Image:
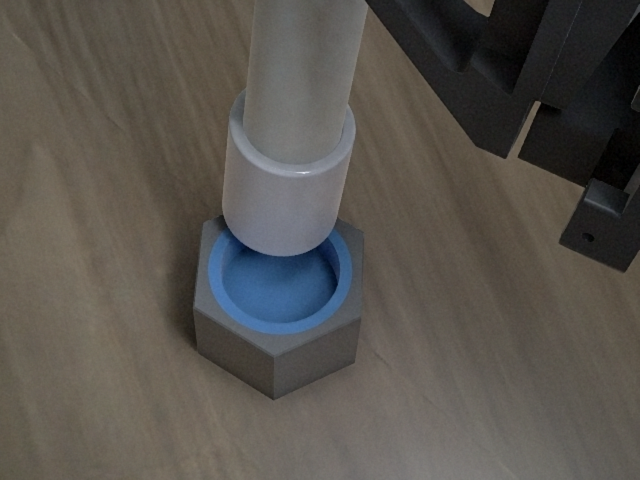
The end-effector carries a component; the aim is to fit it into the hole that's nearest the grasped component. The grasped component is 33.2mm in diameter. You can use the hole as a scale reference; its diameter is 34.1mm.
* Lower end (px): (279, 208)
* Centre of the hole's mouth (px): (280, 268)
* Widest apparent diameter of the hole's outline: 120 px
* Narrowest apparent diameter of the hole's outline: 106 px
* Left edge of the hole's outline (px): (220, 267)
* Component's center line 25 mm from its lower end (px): (287, 159)
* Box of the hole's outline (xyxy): [220, 216, 340, 323]
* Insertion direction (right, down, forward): [-0.04, 0.48, 0.88]
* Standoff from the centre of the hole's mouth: 3.5 mm
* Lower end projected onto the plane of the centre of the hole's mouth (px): (279, 214)
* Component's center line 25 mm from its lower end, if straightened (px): (280, 163)

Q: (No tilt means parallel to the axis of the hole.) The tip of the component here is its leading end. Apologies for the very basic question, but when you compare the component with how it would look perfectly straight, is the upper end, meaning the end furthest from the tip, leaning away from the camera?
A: Yes

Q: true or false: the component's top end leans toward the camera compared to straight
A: false

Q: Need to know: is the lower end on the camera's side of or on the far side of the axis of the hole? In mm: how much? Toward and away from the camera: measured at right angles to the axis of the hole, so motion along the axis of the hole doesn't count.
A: 17.6 mm to the far side

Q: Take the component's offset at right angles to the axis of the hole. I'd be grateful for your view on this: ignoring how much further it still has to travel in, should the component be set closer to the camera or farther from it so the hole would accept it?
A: closer

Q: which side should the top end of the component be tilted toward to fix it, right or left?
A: left

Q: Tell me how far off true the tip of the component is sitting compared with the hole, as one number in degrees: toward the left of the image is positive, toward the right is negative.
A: 4°
